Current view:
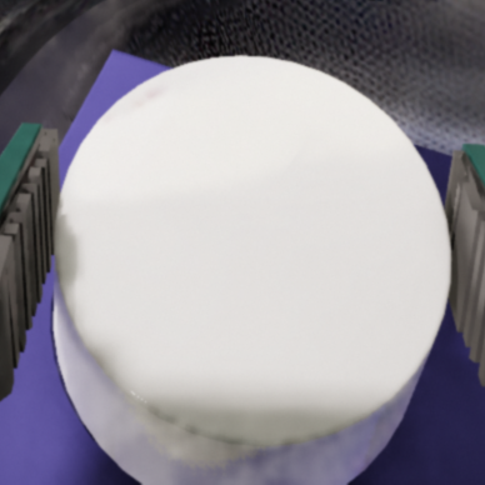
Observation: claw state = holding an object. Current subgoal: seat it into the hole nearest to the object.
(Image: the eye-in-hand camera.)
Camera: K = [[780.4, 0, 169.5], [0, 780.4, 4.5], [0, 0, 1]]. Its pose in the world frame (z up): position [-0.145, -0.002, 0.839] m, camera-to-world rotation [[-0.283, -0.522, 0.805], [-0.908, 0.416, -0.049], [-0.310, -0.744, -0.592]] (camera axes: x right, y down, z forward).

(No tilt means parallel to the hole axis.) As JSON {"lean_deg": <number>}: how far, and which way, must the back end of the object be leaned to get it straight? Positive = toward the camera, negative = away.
{"lean_deg": -2.8}

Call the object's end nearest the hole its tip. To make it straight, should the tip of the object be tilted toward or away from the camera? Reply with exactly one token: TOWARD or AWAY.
TOWARD

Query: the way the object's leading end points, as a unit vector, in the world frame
[0.35, 0.19, -0.92]

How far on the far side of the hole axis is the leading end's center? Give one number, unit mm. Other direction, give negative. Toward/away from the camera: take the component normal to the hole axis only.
-5

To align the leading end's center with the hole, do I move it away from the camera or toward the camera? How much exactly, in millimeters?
away, 5 mm

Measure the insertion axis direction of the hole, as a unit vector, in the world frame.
[0.29, 0.17, -0.94]

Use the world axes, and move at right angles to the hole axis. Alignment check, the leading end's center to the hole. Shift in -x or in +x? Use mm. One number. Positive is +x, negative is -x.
5

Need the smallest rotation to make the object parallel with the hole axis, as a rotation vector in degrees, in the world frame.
[-1, 3, 0]

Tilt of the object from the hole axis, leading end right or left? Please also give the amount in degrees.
left, 2.3 degrees

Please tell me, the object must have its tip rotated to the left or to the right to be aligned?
To the right.

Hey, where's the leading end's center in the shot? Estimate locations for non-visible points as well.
(235, 300)

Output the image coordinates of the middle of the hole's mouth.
(222, 301)

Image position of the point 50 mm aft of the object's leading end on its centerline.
(251, 221)

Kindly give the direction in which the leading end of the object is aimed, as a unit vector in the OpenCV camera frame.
[0.01, 0.58, 0.81]

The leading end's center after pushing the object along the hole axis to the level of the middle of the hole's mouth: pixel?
(234, 322)
